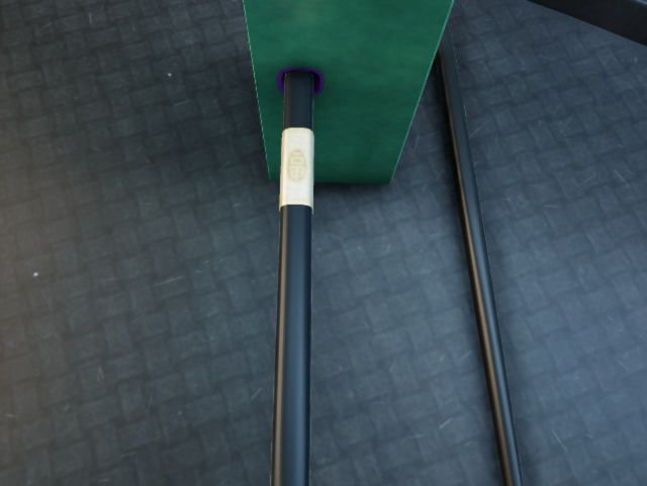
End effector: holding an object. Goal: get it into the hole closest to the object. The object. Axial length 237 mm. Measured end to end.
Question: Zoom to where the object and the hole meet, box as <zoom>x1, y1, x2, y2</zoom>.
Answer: <zoom>200, 20, 380, 200</zoom>
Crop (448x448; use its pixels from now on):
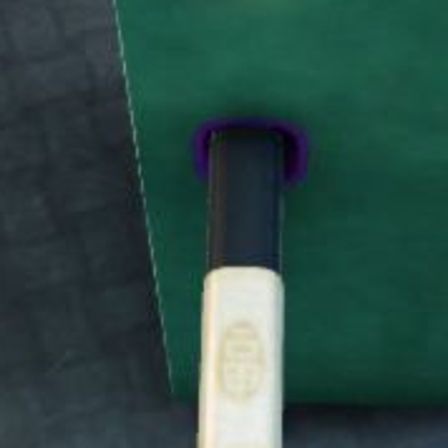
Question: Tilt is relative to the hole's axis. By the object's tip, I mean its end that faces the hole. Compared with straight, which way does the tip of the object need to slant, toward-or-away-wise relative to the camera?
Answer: Toward the camera
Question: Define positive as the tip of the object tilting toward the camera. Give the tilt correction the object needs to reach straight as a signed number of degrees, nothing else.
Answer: 3
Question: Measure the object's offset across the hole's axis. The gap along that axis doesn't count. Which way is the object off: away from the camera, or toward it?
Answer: toward
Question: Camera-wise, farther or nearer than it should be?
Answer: Nearer
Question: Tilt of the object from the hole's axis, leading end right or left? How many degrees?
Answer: Left, 1°
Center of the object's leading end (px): (246, 142)
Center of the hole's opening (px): (250, 154)
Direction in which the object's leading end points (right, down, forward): [0.00, -0.93, 0.37]
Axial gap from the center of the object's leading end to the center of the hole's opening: 0.8 mm
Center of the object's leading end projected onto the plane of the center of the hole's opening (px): (247, 135)
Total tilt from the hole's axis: 3°
